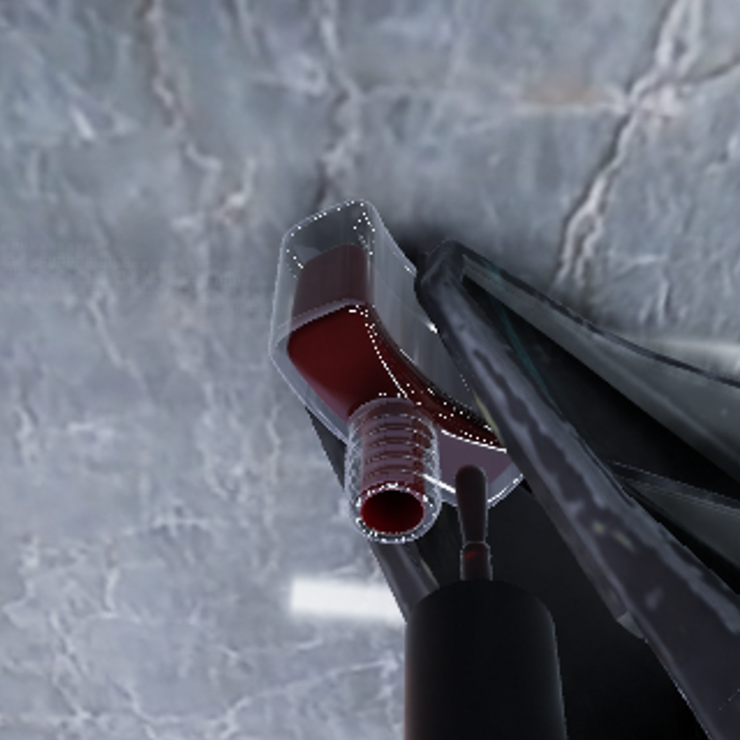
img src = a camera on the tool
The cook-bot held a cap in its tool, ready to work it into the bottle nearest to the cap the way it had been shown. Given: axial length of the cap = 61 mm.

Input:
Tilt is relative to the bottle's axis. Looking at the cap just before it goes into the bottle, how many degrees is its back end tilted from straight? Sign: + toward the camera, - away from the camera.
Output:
+6°
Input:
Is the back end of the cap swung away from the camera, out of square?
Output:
No
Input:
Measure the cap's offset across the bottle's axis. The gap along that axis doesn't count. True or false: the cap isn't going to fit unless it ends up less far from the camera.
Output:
False
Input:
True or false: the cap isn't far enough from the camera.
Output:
True
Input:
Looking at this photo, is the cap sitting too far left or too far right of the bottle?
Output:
It's sitting too far right.
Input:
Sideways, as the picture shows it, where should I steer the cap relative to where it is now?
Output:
Further left
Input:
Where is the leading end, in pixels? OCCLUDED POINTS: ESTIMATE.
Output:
[469, 473]
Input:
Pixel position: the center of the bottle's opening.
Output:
[392, 512]
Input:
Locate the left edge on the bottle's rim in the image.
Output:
[361, 512]
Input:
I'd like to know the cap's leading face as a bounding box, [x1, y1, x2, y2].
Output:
[453, 460, 486, 486]
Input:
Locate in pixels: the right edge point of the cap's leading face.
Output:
[486, 473]
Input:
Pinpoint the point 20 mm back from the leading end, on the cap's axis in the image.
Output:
[475, 597]
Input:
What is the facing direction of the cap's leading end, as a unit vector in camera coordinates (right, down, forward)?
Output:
[0.00, -0.50, 0.87]
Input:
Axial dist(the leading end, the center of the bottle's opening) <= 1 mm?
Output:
Yes
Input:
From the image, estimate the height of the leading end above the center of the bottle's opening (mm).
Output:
0.8
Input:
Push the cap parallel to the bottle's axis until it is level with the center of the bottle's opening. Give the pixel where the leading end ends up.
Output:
[469, 468]
